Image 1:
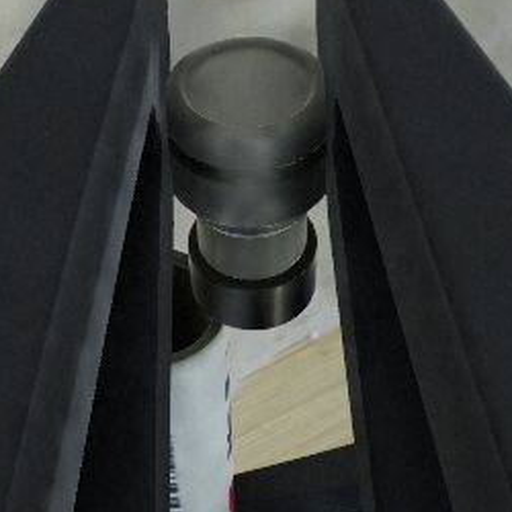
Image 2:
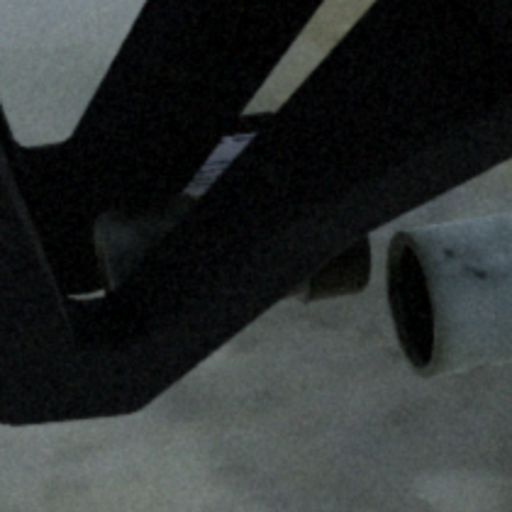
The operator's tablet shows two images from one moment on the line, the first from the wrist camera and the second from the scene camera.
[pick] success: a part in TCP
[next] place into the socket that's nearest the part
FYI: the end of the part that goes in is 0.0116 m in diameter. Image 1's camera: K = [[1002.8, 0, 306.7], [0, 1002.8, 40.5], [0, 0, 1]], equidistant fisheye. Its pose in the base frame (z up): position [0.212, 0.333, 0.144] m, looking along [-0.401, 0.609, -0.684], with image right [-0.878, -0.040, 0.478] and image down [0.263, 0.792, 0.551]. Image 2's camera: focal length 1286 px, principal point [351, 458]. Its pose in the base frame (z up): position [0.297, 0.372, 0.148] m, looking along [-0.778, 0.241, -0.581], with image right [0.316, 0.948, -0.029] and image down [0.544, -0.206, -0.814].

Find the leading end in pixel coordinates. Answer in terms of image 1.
[253, 283]

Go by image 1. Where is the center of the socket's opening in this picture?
[151, 303]

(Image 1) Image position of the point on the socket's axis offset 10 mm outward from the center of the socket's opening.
[143, 235]

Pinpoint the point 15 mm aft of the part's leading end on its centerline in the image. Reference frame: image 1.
[250, 170]

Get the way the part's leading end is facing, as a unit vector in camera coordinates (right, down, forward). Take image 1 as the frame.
[-0.02, 0.79, 0.61]

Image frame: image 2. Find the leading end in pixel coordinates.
[352, 235]

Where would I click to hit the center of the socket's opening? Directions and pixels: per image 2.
[410, 305]

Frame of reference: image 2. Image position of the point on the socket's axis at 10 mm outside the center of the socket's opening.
[311, 324]

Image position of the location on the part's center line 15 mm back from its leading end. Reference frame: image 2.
[206, 264]

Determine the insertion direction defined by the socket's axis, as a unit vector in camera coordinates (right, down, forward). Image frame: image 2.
[0.95, -0.20, 0.24]

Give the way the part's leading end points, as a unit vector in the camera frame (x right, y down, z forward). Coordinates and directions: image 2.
[0.94, -0.23, 0.25]

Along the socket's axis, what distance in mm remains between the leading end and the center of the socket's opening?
3 mm

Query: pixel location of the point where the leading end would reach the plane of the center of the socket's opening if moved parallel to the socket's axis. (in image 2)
[379, 231]

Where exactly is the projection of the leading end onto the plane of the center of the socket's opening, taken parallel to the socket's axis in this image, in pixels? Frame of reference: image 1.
[253, 301]

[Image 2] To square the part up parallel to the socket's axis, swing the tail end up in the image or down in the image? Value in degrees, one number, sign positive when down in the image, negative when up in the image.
-1

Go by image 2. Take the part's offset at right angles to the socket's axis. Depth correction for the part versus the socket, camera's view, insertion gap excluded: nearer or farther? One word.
nearer

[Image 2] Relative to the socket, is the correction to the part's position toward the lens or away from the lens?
Toward the lens

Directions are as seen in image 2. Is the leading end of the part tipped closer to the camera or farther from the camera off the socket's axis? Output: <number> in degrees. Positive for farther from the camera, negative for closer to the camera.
0
